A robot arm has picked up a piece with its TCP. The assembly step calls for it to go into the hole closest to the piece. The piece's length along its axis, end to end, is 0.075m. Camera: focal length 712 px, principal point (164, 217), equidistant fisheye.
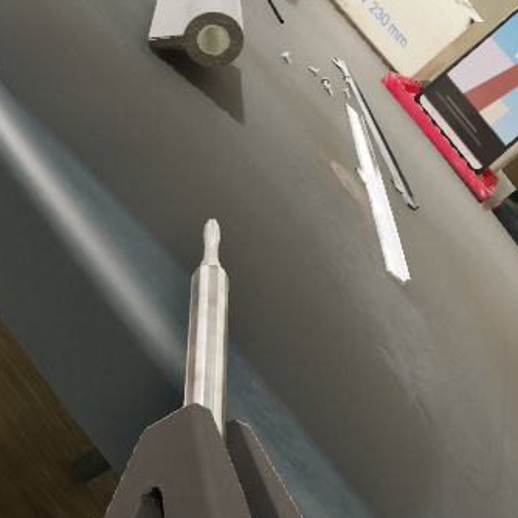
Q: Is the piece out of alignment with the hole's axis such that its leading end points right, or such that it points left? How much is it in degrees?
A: right, 0.6°
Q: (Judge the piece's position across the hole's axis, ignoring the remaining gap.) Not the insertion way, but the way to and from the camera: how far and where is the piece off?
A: 6.4 mm too far from the camera
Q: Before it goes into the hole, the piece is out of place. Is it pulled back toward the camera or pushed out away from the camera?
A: Pushed out
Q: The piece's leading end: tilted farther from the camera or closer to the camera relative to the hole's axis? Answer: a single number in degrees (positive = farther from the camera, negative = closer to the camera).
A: -12.3
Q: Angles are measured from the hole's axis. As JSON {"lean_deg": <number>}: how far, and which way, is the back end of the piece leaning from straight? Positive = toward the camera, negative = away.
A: {"lean_deg": -12.3}
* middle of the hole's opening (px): (213, 40)
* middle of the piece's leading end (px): (212, 220)
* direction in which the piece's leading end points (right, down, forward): [0.07, -0.74, 0.67]
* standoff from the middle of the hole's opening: 87.2 mm
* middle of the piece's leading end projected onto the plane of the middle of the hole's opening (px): (214, 59)
